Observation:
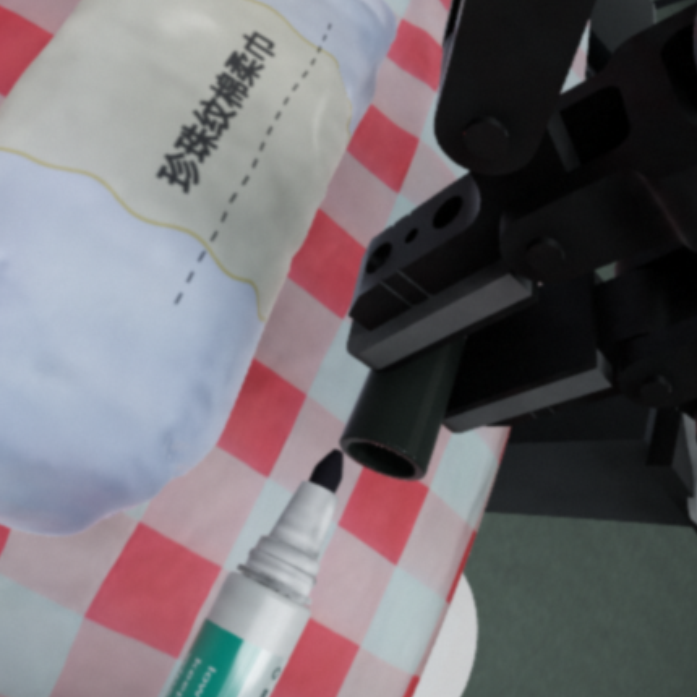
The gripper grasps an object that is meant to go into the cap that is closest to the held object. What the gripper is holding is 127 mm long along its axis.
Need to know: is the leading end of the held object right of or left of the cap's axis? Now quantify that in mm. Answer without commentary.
Left, 7 mm
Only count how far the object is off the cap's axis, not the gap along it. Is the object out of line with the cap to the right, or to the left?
left
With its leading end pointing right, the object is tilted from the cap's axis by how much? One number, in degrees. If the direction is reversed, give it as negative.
3
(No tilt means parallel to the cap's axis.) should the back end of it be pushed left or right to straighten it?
right
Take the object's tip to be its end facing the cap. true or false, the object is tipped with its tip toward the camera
true
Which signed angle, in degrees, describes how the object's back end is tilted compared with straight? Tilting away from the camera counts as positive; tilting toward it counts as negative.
+4°
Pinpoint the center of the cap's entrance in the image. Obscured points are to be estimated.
[381, 460]
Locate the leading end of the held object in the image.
[338, 450]
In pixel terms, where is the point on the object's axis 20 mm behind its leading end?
[288, 555]
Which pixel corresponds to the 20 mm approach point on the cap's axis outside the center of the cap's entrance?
[339, 564]
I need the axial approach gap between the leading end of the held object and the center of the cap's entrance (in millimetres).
2 mm
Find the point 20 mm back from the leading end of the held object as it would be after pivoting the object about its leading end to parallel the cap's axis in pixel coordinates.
[294, 557]
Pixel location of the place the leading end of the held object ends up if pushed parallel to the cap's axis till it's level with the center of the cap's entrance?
[343, 440]
